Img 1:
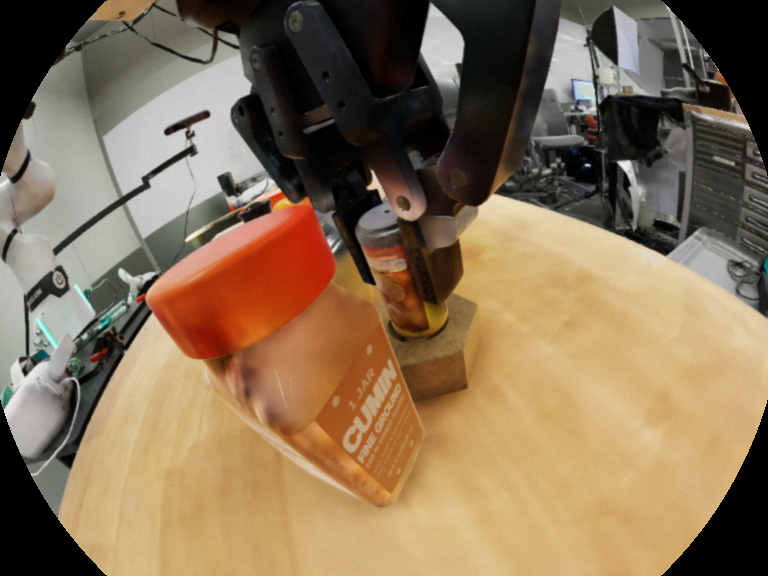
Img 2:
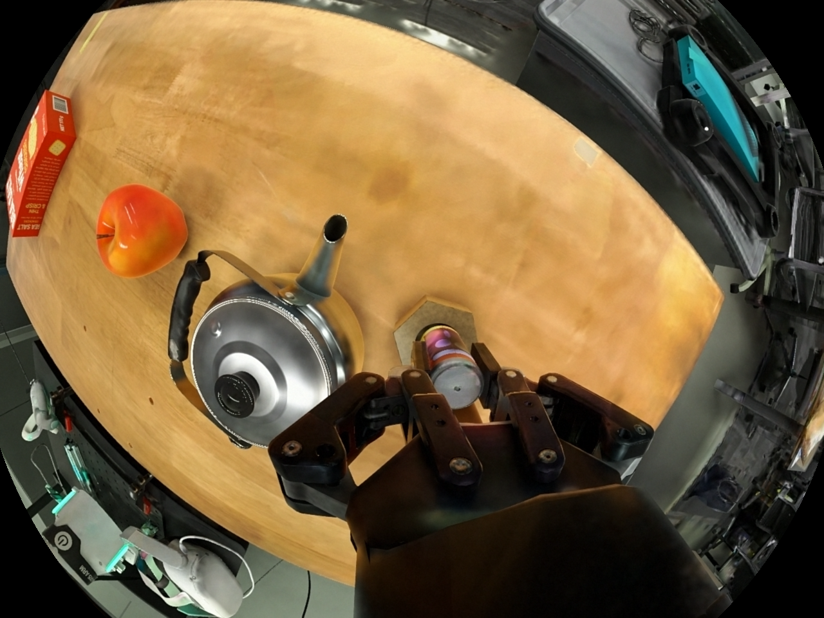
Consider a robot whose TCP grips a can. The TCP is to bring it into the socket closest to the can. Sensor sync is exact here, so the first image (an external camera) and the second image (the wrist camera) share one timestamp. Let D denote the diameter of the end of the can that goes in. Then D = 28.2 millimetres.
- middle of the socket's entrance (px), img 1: x=417, y=320
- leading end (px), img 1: x=420, y=318
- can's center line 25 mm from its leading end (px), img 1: x=406, y=278
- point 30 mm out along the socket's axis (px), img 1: x=402, y=267
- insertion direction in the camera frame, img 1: [0.28, 0.81, 0.51]
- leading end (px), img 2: x=440, y=344
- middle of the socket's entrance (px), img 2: x=438, y=345
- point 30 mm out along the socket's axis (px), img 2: x=442, y=361
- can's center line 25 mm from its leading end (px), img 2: x=445, y=361
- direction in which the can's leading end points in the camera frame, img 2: [-0.03, -0.28, 0.96]
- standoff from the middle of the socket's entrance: 1.2 mm
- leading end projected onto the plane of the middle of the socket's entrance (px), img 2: x=440, y=344
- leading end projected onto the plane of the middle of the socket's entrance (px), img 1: x=421, y=320
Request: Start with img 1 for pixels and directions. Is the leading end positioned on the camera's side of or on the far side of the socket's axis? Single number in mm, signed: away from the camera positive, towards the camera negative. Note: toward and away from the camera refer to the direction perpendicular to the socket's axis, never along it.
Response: -0.4
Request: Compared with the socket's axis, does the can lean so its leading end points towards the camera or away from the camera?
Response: away
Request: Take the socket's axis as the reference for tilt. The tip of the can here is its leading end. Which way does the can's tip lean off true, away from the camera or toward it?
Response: Away
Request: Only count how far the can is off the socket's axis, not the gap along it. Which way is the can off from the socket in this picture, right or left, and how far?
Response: Right, 1.7 mm
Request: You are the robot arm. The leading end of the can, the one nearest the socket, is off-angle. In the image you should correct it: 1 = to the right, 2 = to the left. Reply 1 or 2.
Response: 2
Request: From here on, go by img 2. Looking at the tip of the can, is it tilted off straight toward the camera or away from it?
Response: Toward
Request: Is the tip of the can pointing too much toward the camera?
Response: Yes
